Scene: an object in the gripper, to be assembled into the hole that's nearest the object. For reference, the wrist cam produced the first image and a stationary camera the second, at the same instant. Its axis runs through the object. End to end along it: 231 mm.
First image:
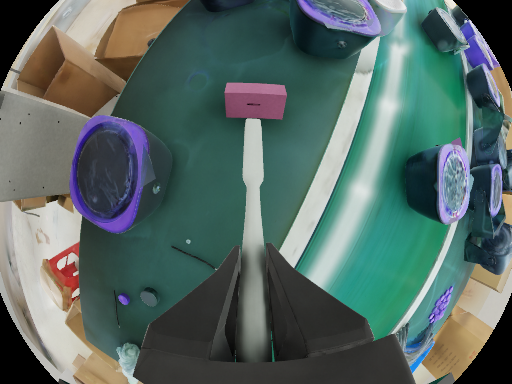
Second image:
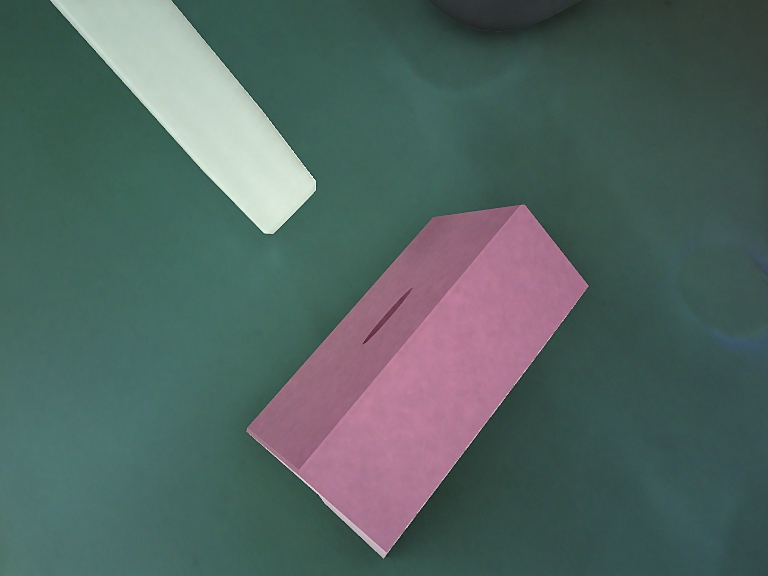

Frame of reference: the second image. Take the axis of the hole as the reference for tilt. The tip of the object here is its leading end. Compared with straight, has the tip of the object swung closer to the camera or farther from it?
farther

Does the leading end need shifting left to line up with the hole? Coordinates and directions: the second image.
Yes

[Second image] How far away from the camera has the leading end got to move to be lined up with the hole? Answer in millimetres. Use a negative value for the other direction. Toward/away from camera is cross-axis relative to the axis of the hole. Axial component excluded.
1.4

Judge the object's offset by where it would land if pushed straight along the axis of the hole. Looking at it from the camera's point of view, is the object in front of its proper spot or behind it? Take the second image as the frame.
front
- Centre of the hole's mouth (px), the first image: x=253, y=104
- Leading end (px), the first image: x=253, y=118
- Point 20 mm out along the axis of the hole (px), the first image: x=253, y=113
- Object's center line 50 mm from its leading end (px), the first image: x=253, y=144
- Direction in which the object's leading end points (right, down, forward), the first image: [-0.01, -0.78, 0.62]
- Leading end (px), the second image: x=294, y=211
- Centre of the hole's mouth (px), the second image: x=388, y=315
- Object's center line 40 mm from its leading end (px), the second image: x=163, y=59
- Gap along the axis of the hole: 33.2 mm
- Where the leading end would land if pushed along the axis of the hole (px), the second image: x=391, y=314
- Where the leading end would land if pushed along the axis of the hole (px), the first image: x=253, y=103

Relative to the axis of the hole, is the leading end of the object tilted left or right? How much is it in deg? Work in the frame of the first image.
0°
